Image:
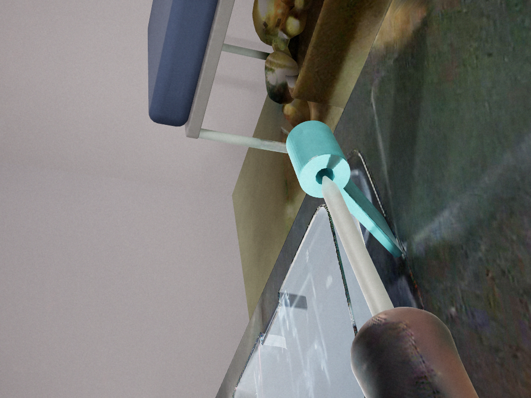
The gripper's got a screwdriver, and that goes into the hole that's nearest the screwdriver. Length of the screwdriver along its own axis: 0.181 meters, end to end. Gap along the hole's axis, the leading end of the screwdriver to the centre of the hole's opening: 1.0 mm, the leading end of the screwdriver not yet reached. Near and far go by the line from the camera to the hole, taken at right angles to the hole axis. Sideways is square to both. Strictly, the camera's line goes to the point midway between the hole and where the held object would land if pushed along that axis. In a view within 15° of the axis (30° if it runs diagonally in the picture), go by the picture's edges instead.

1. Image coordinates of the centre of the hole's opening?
(325, 176)
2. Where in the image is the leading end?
(324, 177)
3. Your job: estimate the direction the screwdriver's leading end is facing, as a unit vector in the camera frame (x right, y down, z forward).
[-0.12, -0.51, 0.85]
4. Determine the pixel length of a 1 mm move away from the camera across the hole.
2.4
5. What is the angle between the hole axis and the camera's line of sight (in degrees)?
36.3 degrees
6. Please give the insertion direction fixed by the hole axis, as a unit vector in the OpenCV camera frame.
[-0.16, -0.57, 0.81]
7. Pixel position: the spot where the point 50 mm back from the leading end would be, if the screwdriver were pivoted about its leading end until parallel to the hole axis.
(370, 279)
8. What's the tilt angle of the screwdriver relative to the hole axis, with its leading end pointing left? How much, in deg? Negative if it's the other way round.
-0.7
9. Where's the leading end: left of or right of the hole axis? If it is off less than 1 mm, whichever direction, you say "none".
none
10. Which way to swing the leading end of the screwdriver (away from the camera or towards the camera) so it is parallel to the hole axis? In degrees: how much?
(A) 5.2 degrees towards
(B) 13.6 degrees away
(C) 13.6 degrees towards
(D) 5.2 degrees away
A
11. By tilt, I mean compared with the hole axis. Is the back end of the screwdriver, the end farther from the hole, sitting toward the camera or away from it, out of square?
Toward the camera
